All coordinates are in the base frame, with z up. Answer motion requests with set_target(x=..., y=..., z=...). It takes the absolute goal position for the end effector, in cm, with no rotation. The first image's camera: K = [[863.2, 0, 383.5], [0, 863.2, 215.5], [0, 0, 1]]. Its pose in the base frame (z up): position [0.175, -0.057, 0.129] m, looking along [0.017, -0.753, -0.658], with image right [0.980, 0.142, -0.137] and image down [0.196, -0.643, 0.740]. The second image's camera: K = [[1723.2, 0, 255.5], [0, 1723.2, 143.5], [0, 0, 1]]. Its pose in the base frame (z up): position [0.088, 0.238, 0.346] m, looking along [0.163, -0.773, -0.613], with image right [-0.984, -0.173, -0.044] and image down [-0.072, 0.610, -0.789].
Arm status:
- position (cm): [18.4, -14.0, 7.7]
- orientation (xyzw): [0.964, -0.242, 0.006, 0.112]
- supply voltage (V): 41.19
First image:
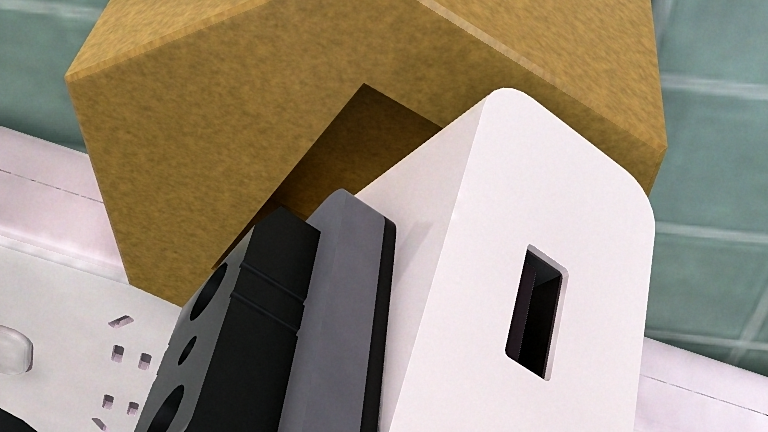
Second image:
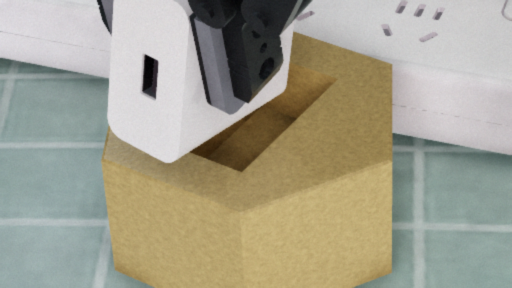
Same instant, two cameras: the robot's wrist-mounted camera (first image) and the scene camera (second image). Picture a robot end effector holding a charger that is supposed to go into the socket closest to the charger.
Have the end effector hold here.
set_target(x=18.4, y=-14.0, z=7.7)

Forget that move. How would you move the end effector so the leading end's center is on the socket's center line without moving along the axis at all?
set_target(x=17.2, y=-15.8, z=7.7)
